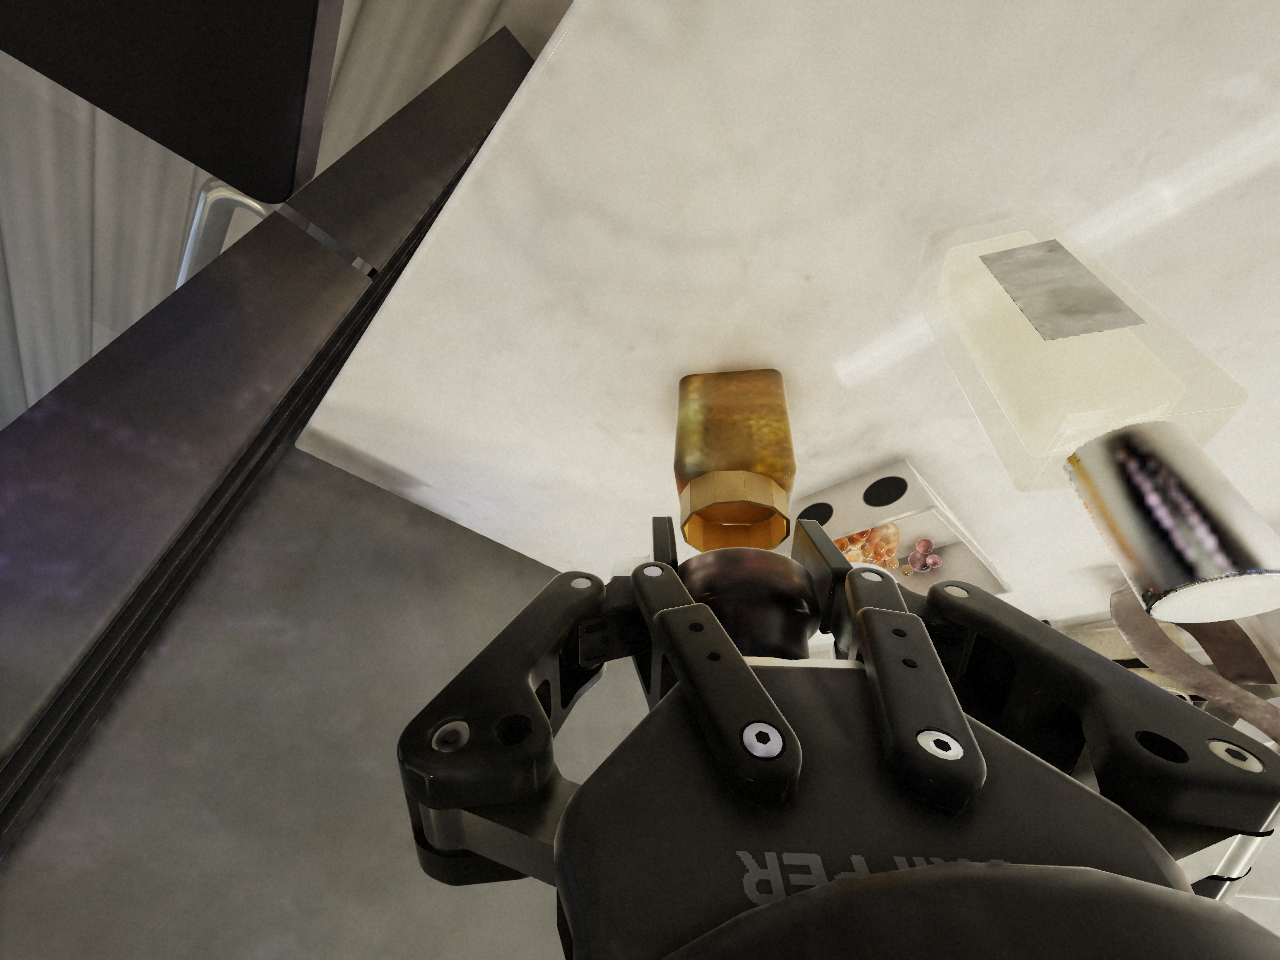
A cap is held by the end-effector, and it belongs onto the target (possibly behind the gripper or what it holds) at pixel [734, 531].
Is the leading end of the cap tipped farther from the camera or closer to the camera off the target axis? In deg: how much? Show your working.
Leading end at (738, 584)
20 mm back along its center line: (742, 642)
If it were straight, that would be at (742, 646)
The difference has a component of 3.2 px closer to the camera
At about 1.16 px/mm, that's 3.2 / 1.16 = 2.8 mm
Its rear end leans asin(2.8 / 20) = 8° that way, so its leading end points farther from the camera
Answer: farther, 8°
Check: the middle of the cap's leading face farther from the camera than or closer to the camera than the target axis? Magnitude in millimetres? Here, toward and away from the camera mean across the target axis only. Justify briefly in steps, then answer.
Leading end at (738, 584), target at (734, 531)
Gap along the axis ≈ 22.0 mm
Pushed straight on, it lands at (734, 527)
Its miss has a component of 4.5 px closer to the camera
Scale that way ≈ 1.5 px/mm
Offset = 4.5 / 1.5 = 3.0 mm
Answer: closer, 3.0 mm
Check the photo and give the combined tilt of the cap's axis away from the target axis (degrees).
8°
